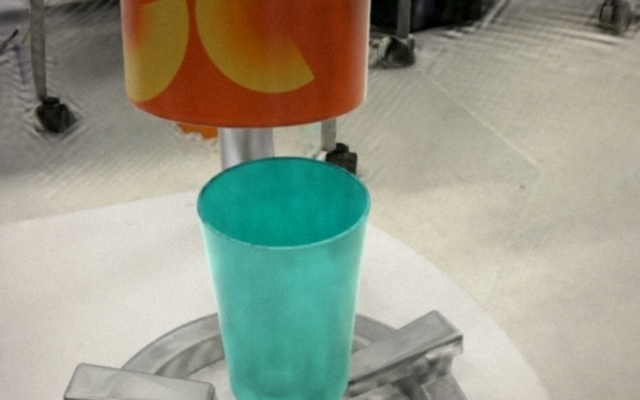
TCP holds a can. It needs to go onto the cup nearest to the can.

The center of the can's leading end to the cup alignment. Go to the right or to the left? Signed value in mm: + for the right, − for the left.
9
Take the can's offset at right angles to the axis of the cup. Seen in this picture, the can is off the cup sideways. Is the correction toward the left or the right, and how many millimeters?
Toward the right, 9 mm
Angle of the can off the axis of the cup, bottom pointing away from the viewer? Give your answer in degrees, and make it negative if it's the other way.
-10
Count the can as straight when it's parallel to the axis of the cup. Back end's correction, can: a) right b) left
b
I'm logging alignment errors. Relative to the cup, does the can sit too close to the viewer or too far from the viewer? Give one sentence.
It sits too far from the viewer.
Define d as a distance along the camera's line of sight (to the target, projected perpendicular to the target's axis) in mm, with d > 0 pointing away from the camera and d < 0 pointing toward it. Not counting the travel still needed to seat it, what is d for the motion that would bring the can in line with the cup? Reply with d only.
-11
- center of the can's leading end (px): (247, 95)
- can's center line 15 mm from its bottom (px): (247, 40)
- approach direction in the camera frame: [0.00, 0.85, 0.53]
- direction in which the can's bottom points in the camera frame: [-0.02, 0.93, 0.37]
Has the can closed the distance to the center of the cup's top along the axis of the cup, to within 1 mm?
no
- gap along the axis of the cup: 27 mm
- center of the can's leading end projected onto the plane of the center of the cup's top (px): (251, 178)
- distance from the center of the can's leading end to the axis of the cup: 15 mm
